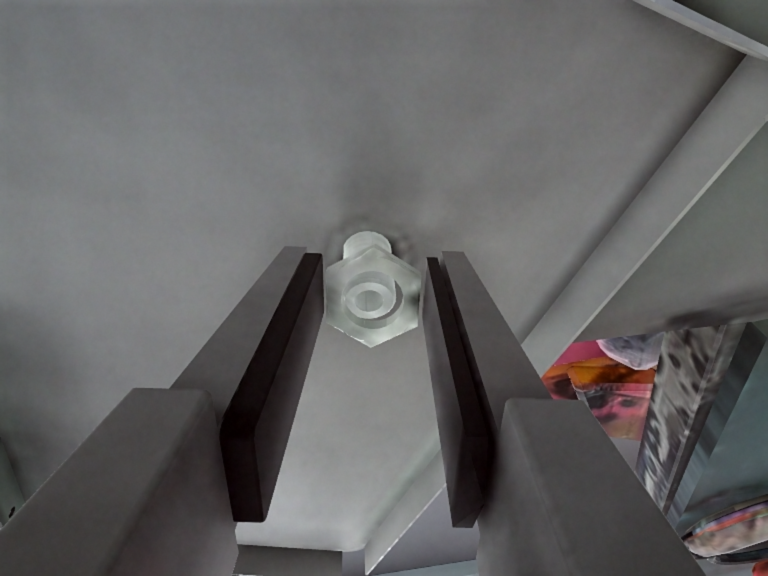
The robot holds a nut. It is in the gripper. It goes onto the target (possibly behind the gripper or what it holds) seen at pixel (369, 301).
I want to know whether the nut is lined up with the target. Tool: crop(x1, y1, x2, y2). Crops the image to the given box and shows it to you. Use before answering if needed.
crop(260, 200, 440, 380)
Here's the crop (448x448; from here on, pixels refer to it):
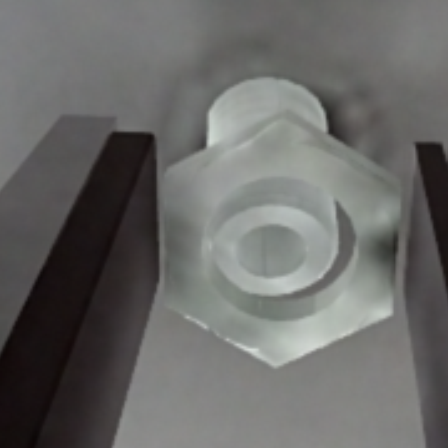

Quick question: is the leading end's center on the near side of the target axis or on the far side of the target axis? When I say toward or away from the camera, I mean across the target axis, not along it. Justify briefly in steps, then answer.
Leading end at (281, 232), target at (271, 252)
Gap along the axis ≈ 3.1 mm
Pushed straight on, it lands at (280, 206)
Its miss has a component of 45.0 px to the near side
Scale that way ≈ 9.57 px/mm
Offset = 45.0 / 9.57 = 4.7 mm
=> Near side

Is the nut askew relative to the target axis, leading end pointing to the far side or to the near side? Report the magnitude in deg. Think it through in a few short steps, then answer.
Leading end at (281, 232)
10 mm back along its center line: (275, 287)
If it were straight, that would be at (286, 327)
The difference has a component of 34.4 px to the near side
At about 10.51 px/mm, that's 34.4 / 10.51 = 3.3 mm
Its back end leans asin(3.3 / 10) = 19° that way, so its leading end points to the far side
=> Far side, 19°

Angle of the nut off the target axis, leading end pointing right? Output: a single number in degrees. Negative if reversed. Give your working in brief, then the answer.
Leading end at (281, 232)
10 mm back along its center line: (275, 287)
If it were straight, that would be at (286, 327)
The difference has a component of 9.3 px left
At about 14.69 px/mm, that's 9.3 / 14.69 = 0.6 mm
Its back end leans asin(0.6 / 10) = 3° that way, so its leading end points right
=> +3
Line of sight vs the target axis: 42°
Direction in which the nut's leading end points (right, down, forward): [0.02, -0.35, 0.93]
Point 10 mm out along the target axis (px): (275, 341)
